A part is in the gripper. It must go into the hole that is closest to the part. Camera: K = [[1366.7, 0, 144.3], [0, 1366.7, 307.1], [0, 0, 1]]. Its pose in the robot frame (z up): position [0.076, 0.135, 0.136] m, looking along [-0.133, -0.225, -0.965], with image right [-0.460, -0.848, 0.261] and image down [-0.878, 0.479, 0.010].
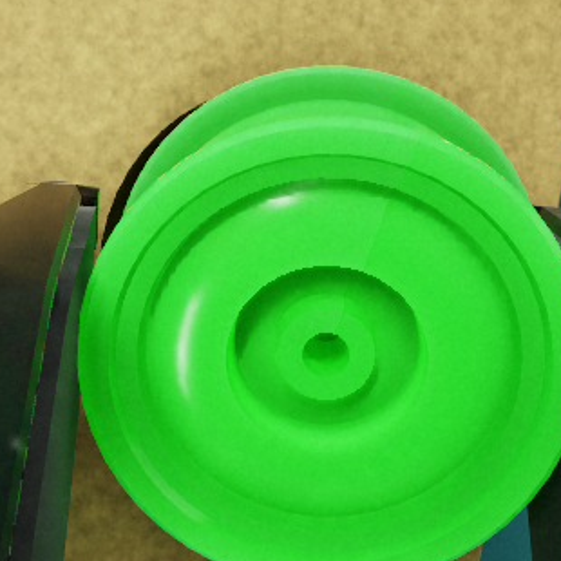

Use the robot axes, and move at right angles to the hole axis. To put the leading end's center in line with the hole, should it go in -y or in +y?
-y

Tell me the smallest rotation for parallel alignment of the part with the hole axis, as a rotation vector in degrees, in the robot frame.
[28, 7, 0]

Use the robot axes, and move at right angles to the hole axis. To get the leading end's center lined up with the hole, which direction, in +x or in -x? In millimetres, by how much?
-x, 1 mm

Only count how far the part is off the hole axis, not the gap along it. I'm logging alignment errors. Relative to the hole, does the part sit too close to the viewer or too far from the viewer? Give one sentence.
It sits too close to the viewer.

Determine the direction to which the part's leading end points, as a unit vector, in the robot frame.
[0.11, -0.47, -0.88]

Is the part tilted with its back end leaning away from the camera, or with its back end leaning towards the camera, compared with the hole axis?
towards

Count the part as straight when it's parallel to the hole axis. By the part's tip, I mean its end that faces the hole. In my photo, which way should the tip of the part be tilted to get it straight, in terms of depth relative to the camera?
Toward the camera

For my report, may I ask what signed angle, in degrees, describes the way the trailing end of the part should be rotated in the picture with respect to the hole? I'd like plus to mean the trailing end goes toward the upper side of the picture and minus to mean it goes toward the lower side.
+18°

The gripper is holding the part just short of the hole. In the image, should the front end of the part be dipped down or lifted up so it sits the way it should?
down
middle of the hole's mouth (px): (285, 277)
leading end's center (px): (324, 274)
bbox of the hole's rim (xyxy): [99, 84, 458, 467]
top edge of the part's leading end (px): (317, 64)
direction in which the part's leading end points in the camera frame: [0.12, -0.33, 0.94]
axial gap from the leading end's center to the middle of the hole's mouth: 13 mm
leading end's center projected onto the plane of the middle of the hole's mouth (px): (268, 276)
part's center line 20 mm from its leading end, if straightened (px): (440, 270)
